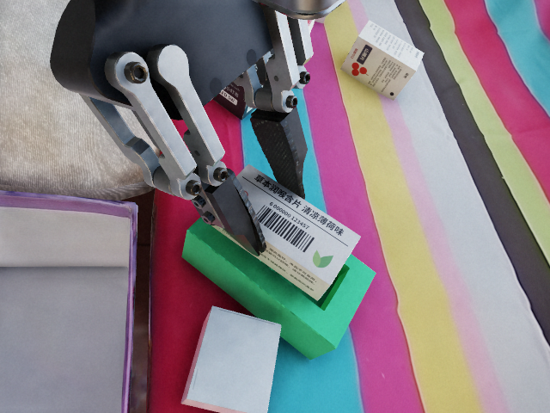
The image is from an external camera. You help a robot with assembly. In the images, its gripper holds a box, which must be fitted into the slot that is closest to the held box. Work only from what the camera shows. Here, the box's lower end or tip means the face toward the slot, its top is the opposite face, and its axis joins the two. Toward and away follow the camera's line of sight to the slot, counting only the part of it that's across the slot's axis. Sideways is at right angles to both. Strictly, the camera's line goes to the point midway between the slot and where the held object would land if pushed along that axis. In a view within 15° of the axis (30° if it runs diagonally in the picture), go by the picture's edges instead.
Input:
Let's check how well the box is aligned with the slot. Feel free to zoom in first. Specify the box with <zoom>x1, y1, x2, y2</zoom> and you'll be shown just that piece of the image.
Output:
<zoom>130, 110, 360, 340</zoom>
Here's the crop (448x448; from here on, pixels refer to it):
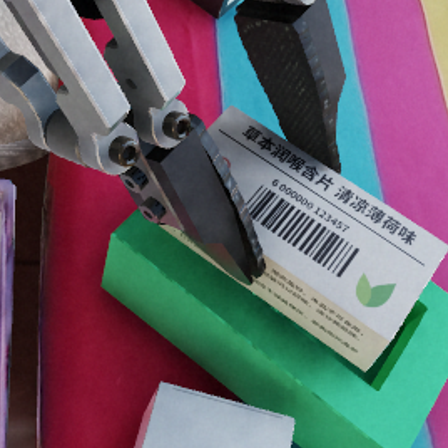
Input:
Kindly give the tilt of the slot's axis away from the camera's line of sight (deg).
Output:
30.9
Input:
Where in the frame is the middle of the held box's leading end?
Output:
(289,255)
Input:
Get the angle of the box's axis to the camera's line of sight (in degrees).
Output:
26.9
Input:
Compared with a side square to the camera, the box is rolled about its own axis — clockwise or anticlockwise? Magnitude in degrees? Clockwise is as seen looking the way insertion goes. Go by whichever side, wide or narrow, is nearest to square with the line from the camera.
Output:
17.9° clockwise
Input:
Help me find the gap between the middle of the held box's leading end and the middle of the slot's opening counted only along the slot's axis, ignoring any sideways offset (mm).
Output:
6
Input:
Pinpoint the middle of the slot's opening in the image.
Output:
(307,271)
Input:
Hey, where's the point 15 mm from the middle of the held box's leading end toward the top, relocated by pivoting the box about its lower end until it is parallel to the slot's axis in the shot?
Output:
(305,232)
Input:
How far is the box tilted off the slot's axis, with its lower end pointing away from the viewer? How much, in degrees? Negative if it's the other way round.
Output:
+5.5
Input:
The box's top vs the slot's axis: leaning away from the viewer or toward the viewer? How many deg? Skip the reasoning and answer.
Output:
5.5° toward
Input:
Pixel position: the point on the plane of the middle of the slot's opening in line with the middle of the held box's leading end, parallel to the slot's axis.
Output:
(283,264)
